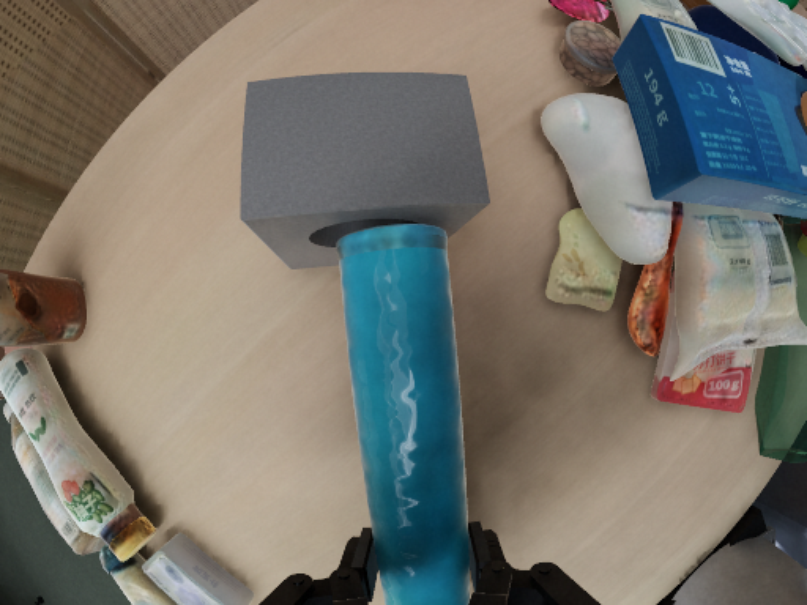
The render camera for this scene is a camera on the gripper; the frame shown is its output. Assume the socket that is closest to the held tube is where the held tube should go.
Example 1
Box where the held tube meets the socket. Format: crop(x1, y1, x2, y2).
crop(180, 100, 620, 540)
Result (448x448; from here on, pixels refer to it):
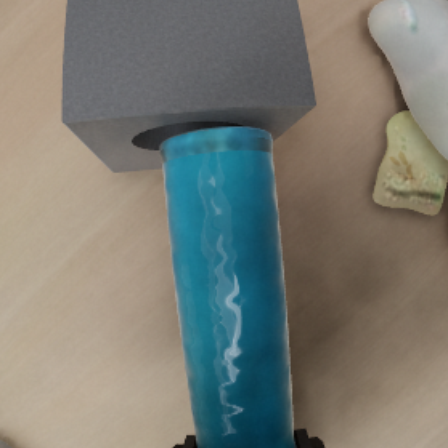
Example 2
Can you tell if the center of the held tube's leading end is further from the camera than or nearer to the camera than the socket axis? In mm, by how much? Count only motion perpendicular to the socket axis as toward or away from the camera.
Hard to tell from this view: probably between 11.0 mm nearer and 2.0 mm further. I'd look again from closer, or from another side.
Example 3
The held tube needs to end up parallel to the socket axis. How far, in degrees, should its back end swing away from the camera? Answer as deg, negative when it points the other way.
-1.7
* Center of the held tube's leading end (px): [215, 138]
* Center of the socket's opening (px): [190, 138]
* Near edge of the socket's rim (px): [186, 122]
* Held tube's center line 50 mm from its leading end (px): [227, 258]
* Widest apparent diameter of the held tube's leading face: 112 px
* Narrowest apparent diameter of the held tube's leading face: 22 px
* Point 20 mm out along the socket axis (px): [194, 185]
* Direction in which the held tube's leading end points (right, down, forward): [-0.10, -1.00, 0.02]
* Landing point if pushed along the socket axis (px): [215, 135]
